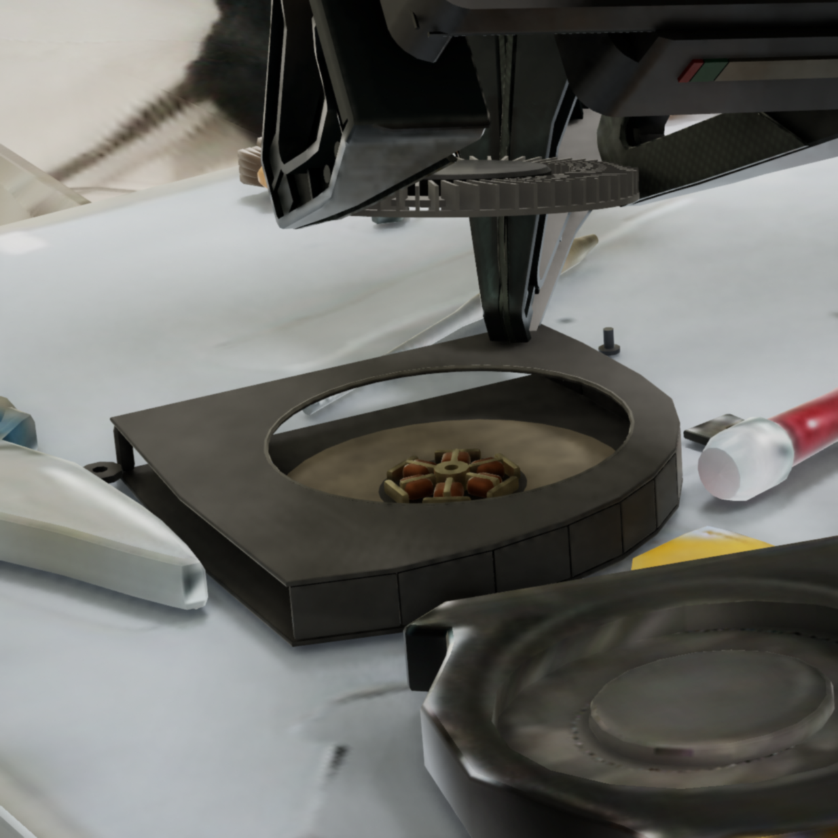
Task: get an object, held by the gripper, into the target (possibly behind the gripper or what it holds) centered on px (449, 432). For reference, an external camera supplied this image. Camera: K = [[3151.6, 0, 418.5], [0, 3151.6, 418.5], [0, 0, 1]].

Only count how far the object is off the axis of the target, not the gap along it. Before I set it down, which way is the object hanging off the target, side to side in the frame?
Right

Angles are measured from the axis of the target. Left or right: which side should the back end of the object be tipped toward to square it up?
Left

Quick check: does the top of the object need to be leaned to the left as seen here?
Yes.

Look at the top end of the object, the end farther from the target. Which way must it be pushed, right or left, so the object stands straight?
Left

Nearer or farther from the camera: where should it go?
farther

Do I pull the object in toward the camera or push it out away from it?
Push it out away from the camera, 1.6 mm.

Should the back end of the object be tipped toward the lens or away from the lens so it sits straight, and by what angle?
Toward the lens, 13°
